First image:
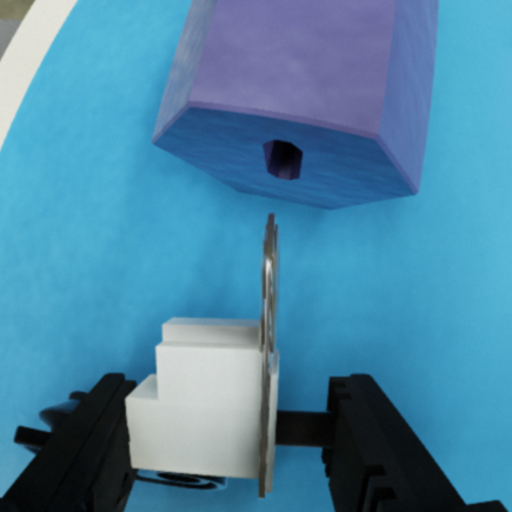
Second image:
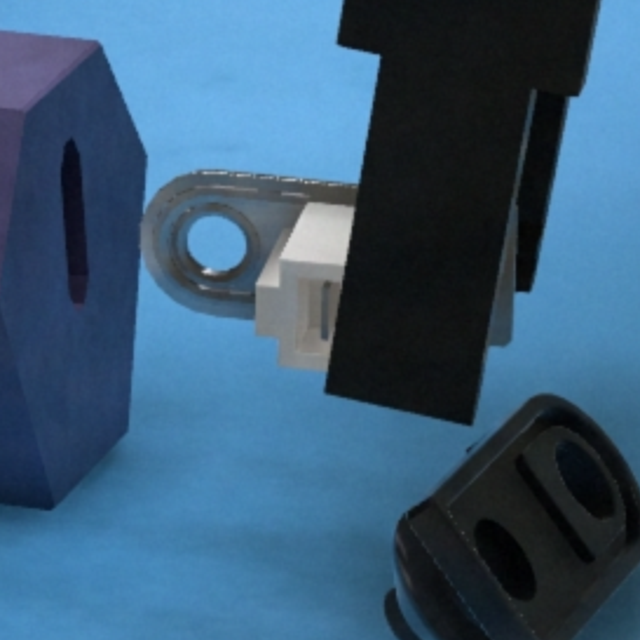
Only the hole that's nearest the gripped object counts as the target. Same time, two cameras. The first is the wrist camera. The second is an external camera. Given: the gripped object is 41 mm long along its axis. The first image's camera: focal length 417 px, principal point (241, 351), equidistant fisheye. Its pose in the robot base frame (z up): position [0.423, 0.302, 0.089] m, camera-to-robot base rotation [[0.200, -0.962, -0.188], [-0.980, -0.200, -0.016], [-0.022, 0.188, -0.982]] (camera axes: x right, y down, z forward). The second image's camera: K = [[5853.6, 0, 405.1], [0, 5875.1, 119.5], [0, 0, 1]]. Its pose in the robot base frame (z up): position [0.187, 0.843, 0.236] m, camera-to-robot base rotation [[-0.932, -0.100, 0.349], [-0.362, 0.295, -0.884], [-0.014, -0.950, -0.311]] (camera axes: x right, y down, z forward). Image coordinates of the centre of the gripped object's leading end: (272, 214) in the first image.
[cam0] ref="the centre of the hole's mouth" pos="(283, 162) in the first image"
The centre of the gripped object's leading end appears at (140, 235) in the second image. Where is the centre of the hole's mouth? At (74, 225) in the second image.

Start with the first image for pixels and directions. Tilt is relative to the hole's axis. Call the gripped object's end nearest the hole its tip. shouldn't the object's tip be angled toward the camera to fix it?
no
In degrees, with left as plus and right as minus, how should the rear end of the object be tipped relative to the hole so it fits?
+11°
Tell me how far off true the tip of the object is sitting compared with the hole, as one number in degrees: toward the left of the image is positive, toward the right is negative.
11°
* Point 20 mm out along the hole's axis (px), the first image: (255, 297)
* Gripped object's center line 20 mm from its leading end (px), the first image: (268, 350)
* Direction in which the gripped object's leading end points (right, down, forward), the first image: [0.01, -0.97, -0.24]
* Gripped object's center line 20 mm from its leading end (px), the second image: (322, 254)
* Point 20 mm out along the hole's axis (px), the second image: (245, 245)
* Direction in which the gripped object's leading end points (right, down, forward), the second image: [-0.98, -0.10, 0.16]
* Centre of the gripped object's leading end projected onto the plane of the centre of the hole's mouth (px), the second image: (74, 227)
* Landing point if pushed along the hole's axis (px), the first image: (282, 163)
